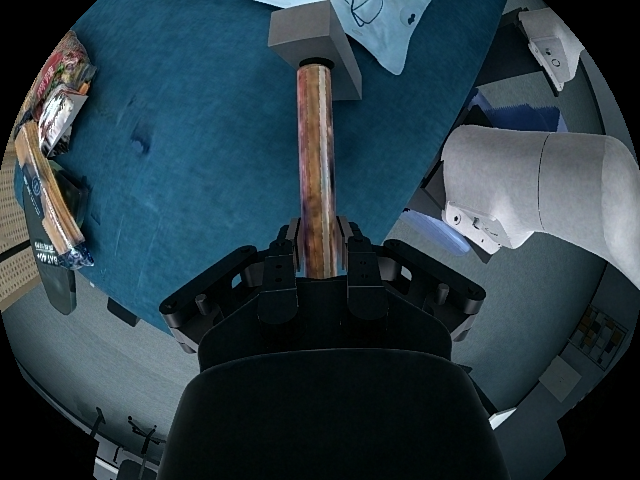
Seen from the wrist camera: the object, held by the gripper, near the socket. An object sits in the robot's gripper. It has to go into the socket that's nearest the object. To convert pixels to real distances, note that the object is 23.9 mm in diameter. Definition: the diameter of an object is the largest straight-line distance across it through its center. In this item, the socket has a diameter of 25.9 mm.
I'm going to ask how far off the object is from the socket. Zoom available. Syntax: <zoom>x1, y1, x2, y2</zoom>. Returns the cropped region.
<zoom>220, 20, 380, 180</zoom>
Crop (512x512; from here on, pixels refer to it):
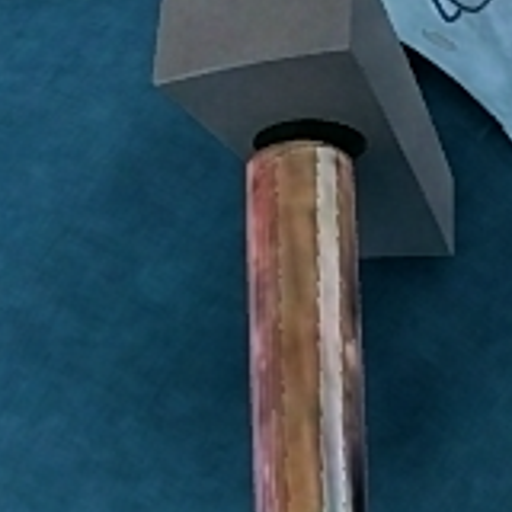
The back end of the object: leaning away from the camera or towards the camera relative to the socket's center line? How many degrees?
5° towards
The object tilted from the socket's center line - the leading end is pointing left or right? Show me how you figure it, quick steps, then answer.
Leading end at (299, 161)
50 mm back along its center line: (306, 358)
If it were straight, that would be at (293, 362)
The difference has a component of 12.6 px right
At about 4.62 px/mm, that's 12.6 / 4.62 = 2.7 mm
Its back end leans asin(2.7 / 50) = 3° that way, so its leading end points left
Answer: left
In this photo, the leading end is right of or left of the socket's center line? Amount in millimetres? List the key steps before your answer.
Leading end at (299, 161), socket at (310, 144)
Gap along the axis ≈ 4.7 mm
Pushed straight in, it lands at (299, 144)
Its miss has a component of 10.4 px left
Scale that way ≈ 4.4 px/mm
Offset = 10.4 / 4.4 = 2.4 mm
Answer: 2.4 mm left
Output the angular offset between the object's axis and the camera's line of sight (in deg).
60
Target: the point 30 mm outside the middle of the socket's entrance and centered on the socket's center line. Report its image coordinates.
(306, 258)
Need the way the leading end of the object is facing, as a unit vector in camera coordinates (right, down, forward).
[-0.04, -0.97, -0.22]
